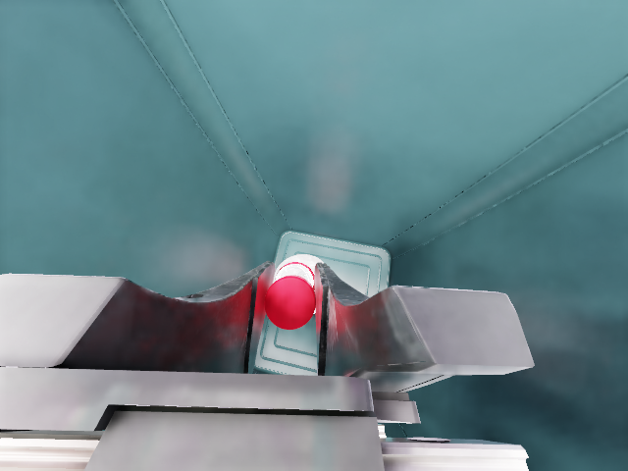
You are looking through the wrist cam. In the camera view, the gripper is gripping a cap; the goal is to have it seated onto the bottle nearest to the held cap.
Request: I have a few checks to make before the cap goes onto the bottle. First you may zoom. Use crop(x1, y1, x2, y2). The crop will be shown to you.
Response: crop(220, 250, 360, 390)
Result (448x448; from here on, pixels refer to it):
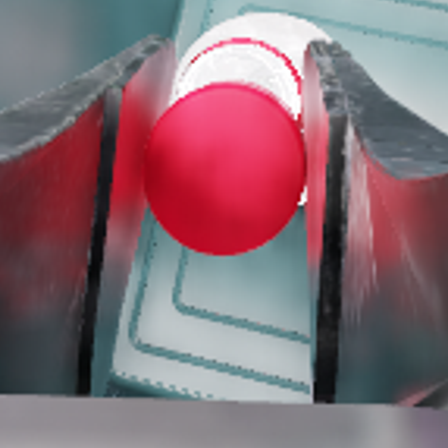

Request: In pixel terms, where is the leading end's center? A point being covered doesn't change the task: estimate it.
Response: (231, 157)

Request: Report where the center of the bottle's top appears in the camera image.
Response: (231, 102)

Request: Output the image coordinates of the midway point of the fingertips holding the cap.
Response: (239, 23)

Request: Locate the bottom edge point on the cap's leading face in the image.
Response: (229, 239)

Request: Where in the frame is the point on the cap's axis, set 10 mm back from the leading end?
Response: (225, 165)

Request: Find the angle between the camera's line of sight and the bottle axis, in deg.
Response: 9°

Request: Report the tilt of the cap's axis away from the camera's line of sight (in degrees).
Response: 10°

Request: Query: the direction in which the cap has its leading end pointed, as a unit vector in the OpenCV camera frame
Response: [-0.01, 0.17, 0.99]

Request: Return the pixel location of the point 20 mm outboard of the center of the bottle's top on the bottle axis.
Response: (215, 99)

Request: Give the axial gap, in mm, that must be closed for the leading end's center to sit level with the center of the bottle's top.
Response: Hard to tell from nearly end-on: about 0 to 15 mm. A look from the side would help.

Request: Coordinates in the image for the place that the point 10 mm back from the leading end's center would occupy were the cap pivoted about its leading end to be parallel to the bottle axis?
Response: (223, 160)

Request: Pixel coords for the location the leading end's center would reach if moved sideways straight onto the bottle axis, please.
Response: (228, 102)

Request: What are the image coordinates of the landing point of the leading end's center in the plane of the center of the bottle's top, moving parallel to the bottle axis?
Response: (233, 156)

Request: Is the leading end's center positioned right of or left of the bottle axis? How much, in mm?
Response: right, 0.8 mm

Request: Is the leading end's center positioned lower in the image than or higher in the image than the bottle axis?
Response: lower

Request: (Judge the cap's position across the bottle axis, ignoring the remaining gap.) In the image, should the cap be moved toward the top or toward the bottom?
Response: Top

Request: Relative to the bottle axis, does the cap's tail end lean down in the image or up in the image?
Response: down
